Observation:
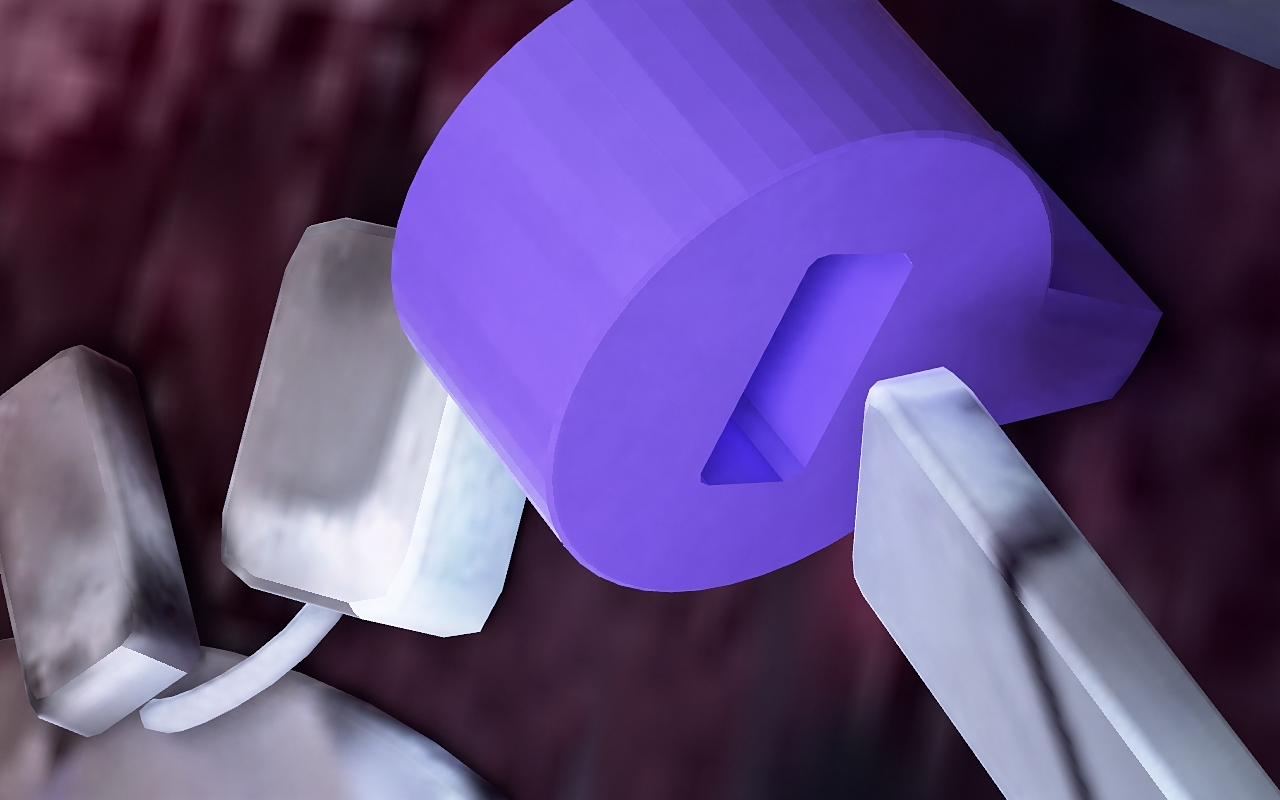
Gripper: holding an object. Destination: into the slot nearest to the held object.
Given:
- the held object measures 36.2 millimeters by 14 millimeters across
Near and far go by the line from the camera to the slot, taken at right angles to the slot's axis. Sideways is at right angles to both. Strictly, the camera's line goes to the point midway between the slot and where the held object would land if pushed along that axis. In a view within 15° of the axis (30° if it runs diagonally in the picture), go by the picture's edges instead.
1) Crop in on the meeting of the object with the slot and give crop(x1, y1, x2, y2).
crop(520, 40, 1280, 800)
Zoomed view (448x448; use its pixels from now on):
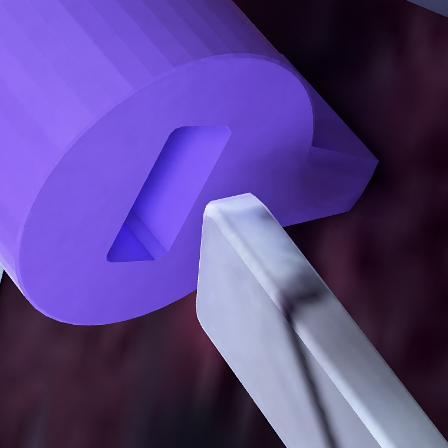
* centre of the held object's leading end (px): (222, 252)
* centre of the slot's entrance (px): (168, 194)
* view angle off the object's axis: 46 deg
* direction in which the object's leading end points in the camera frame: [-0.39, -0.57, 0.73]
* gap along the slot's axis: 20 mm
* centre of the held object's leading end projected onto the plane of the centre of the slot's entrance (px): (179, 200)
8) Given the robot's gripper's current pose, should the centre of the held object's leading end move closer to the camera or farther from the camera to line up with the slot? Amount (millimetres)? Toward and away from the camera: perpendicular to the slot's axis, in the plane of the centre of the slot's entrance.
5 mm closer
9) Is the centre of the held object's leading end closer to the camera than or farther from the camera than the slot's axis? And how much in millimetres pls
5 mm farther
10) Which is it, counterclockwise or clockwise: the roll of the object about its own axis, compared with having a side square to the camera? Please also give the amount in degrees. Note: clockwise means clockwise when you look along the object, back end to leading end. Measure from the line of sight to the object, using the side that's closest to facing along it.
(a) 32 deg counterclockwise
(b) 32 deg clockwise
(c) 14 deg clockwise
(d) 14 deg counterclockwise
b
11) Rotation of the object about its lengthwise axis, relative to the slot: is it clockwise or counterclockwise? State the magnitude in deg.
20 deg counterclockwise
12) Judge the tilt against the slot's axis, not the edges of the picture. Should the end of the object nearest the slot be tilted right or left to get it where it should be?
left
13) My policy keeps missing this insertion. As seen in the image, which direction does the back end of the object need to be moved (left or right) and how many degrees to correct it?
Right, 2 degrees
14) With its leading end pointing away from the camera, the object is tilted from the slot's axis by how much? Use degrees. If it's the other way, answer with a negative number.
12
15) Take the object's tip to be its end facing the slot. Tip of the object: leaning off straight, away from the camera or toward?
Away
